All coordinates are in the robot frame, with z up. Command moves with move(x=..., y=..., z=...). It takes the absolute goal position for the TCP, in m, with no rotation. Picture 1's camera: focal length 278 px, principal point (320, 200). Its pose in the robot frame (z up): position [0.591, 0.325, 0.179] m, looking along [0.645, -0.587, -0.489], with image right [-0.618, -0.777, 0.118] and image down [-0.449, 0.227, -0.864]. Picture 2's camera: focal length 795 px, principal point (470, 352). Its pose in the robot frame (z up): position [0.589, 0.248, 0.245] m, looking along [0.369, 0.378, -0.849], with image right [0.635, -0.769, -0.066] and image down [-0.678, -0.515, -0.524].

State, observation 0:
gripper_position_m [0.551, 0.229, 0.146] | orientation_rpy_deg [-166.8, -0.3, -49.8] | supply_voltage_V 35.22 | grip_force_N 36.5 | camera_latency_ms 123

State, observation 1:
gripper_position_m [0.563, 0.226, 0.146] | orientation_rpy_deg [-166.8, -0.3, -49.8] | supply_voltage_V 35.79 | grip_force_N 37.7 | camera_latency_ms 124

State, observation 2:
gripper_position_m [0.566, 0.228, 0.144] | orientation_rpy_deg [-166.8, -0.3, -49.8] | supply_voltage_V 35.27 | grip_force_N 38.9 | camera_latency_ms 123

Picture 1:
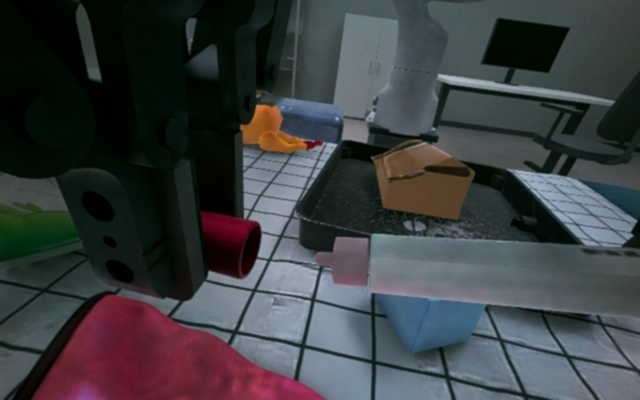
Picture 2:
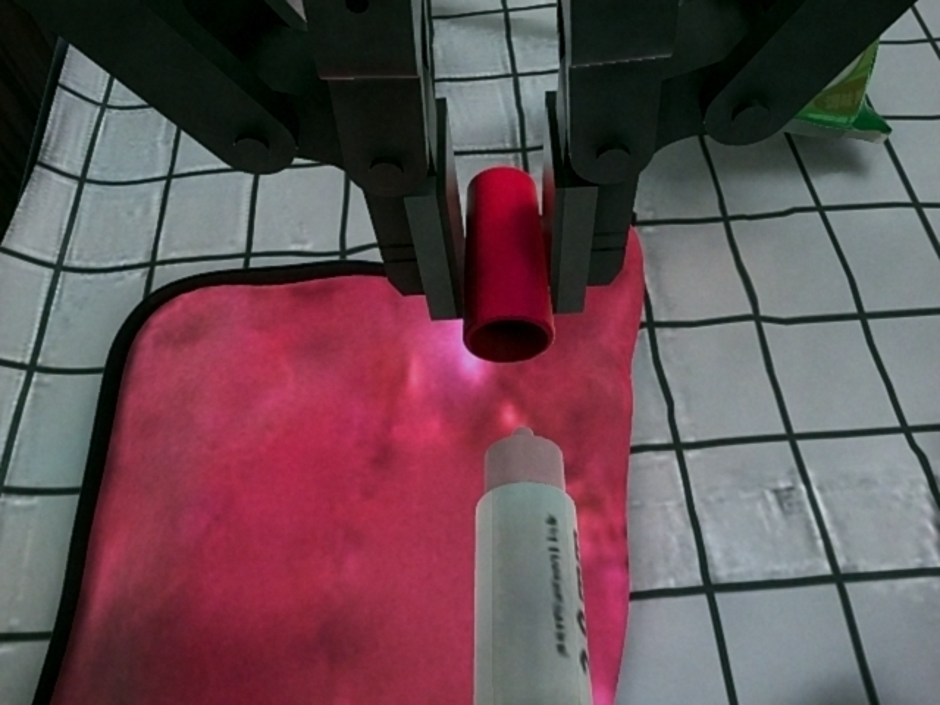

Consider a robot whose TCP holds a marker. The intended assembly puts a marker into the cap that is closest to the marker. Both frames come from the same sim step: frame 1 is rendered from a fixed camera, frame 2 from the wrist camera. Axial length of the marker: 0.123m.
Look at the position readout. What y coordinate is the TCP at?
0.228 m
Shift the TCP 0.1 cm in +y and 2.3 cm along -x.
move(x=0.543, y=0.229, z=0.144)
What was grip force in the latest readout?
38.9 N
